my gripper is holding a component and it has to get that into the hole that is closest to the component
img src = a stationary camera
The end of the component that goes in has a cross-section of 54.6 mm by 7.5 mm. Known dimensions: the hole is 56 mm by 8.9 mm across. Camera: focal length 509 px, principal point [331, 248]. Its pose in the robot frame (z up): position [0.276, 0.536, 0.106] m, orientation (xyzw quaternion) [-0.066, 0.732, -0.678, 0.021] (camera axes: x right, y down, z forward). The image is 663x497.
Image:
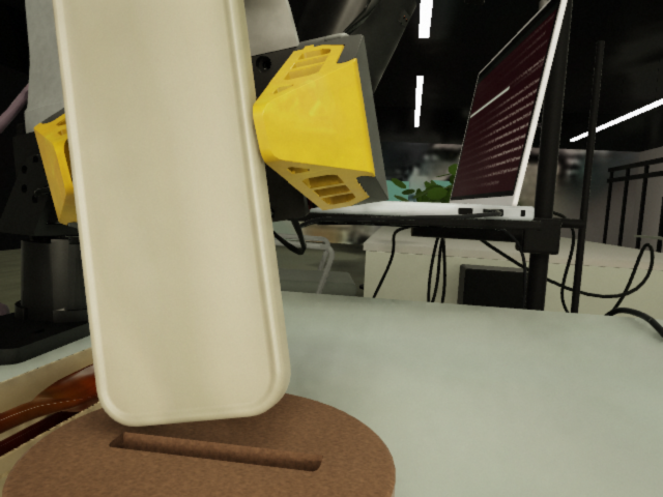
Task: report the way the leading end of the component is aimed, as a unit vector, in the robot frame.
[-0.20, 0.09, -0.98]
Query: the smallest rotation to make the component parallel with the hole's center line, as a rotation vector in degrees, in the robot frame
[-5, -12, 0]
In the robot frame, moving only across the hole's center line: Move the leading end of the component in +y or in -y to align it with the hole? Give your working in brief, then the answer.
Move right ≈ 5.3 mm, along [-0.94, -0.34, 0.00]
Move away from the camera ≈ -8.1 mm, along [0.34, -0.94, 0.00]
y: 5.3 × -0.34 + -8.1 × -0.94 = 5.8 mm
Final answer: +y
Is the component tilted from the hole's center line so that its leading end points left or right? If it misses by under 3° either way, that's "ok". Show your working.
Leading end at [196, 421]
50 mm back along its center line: [174, 239]
If it were straight, that would be at [203, 238]
The difference has a component of 30.1 px left
At about 3.83 px/mm, that's 30.1 / 3.83 = 7.9 mm
Its rear end leans asin(7.9 / 50) = 9° that way, so its leading end points right
Final answer: right
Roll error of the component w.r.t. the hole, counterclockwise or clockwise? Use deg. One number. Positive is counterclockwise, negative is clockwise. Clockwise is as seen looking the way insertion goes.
-3
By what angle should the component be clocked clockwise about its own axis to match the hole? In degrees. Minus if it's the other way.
-3
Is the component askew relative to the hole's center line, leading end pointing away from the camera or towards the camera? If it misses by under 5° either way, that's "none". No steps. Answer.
towards
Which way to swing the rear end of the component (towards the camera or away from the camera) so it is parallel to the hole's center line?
towards
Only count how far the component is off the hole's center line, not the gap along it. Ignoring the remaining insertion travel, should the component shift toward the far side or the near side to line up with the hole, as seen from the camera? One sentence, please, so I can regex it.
It should shift toward the near side.
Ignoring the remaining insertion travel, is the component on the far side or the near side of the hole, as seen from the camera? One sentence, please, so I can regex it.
It is on the far side.
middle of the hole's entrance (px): [215, 450]
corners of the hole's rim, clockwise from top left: [105, 446], [123, 431], [323, 455], [318, 472]
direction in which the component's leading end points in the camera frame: [0.13, 0.99, -0.04]
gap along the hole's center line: 4.8 mm
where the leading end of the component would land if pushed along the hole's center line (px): [195, 437]
